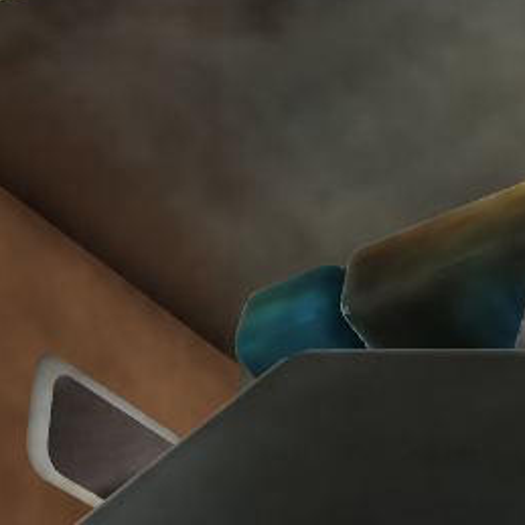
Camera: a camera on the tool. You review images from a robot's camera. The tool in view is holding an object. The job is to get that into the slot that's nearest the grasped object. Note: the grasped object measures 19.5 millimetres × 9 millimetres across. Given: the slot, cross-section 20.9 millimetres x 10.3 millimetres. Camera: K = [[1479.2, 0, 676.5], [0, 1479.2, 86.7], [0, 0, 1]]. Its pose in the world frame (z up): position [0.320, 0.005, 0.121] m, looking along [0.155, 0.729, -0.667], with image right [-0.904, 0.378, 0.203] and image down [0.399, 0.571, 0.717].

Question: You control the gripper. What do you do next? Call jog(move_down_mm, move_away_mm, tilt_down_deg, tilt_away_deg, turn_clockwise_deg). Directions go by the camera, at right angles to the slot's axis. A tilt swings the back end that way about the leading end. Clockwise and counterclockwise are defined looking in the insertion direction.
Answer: jog(0.2, 0.2, -2, 1, -16)

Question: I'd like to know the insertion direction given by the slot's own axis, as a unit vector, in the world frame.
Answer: [1.00, 0.00, 0.00]

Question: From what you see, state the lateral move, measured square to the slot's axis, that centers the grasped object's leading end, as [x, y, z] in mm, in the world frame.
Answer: [0.0, 0.3, 0.1]

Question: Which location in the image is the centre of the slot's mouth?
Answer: (125, 461)

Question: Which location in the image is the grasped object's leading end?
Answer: (286, 390)

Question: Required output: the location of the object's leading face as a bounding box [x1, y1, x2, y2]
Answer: [219, 289, 346, 489]

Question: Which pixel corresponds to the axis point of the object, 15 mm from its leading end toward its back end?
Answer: (430, 335)

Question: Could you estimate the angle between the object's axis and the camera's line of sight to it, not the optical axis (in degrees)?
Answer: 62 degrees

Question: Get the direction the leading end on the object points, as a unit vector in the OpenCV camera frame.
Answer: [-0.91, 0.37, 0.17]

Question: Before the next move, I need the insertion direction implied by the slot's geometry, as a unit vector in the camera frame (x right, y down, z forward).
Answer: [-0.90, 0.40, 0.16]

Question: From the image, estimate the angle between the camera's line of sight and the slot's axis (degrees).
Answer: 57 degrees

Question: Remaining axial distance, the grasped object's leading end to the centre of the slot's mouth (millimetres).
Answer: 17.8 mm

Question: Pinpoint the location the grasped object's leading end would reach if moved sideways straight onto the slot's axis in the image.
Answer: (288, 392)

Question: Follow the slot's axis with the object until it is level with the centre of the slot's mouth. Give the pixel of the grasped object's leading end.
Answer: (124, 460)

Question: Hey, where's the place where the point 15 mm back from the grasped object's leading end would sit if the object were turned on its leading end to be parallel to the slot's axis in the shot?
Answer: (428, 330)
